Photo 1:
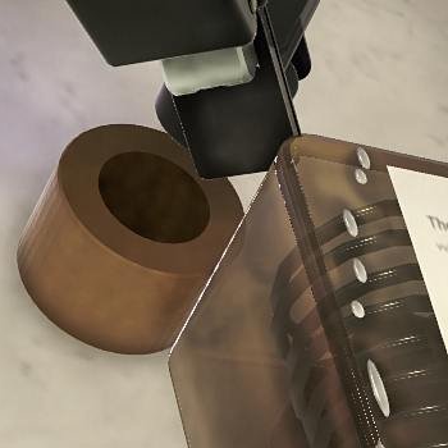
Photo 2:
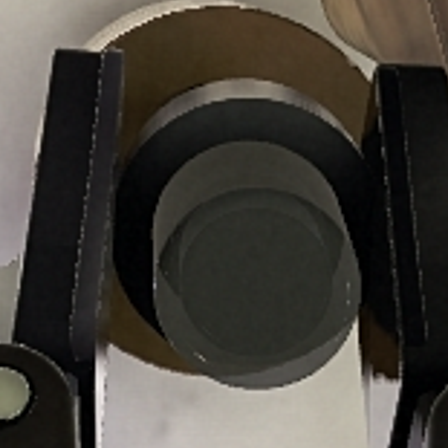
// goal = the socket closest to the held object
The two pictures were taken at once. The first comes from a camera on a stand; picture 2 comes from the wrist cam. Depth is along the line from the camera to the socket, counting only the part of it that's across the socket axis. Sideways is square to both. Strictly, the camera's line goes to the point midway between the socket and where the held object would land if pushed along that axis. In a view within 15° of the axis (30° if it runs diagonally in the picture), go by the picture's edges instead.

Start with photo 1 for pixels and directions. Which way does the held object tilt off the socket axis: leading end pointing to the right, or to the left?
right
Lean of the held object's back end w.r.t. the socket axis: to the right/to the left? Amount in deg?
3° left
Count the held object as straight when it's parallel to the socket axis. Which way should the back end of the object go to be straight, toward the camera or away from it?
Toward the camera, by 5°.
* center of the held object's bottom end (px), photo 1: (210, 124)
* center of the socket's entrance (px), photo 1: (154, 196)
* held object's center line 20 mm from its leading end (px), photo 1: (247, 50)
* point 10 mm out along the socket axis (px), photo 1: (171, 166)
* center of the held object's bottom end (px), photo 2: (242, 200)
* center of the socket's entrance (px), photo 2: (221, 193)
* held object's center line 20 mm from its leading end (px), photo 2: (248, 240)
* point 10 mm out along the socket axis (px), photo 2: (230, 206)
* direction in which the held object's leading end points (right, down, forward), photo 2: [0.01, -0.06, 1.00]
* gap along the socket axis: 24.1 mm
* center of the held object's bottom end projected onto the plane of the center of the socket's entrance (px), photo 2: (218, 168)
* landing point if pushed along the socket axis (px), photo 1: (167, 200)
